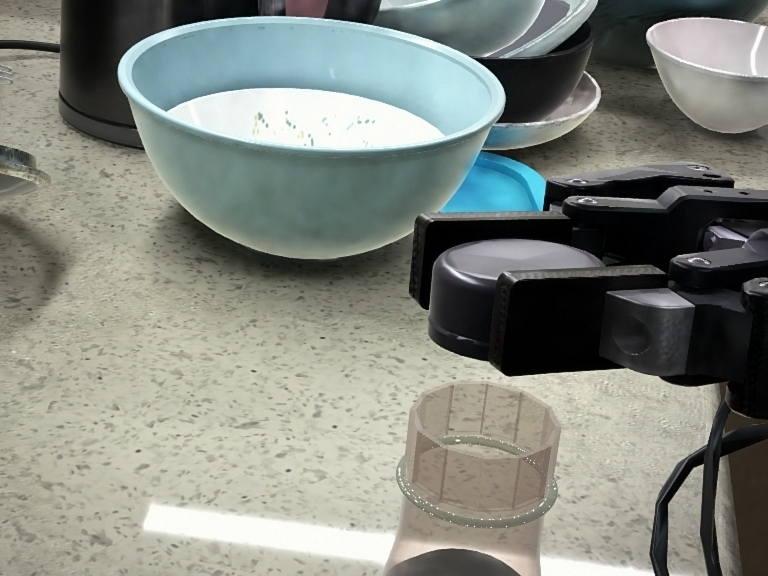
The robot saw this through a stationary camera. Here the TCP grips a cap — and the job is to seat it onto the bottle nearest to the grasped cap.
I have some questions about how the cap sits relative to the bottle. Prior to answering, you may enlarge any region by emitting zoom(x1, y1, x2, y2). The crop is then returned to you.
zoom(380, 190, 680, 490)
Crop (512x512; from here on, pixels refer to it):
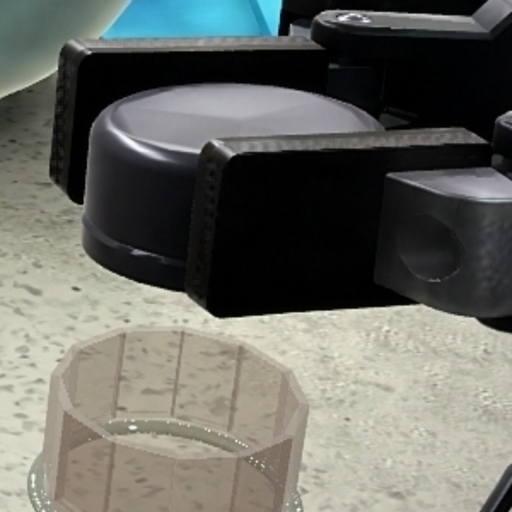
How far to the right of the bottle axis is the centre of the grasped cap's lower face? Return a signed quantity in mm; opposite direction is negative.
4.8
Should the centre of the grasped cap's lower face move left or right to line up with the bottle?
left
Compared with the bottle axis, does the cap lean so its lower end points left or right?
right
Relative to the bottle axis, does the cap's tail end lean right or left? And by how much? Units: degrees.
left, 5 deg
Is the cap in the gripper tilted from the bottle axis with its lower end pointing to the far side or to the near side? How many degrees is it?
near side, 8 deg
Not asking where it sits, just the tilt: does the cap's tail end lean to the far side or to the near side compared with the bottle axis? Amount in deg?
far side, 8 deg
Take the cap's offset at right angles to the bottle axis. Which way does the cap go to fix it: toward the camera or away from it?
Away from the camera, 1.4 mm.
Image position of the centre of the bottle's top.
(180, 389)
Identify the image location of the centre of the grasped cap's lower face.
(234, 246)
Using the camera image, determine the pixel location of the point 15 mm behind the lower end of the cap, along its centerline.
(239, 139)
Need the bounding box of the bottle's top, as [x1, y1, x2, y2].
[51, 325, 307, 458]
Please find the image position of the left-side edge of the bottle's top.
(52, 371)
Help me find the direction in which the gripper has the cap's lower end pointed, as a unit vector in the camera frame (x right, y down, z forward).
[-0.02, 0.95, 0.31]
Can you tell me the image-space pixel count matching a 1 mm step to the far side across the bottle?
3.7
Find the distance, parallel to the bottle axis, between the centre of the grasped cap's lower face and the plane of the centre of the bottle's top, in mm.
23.9 mm
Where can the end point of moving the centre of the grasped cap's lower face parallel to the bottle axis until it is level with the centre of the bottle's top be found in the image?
(213, 399)
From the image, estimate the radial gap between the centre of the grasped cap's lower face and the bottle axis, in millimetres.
5.0 mm
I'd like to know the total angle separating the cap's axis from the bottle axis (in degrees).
9 deg
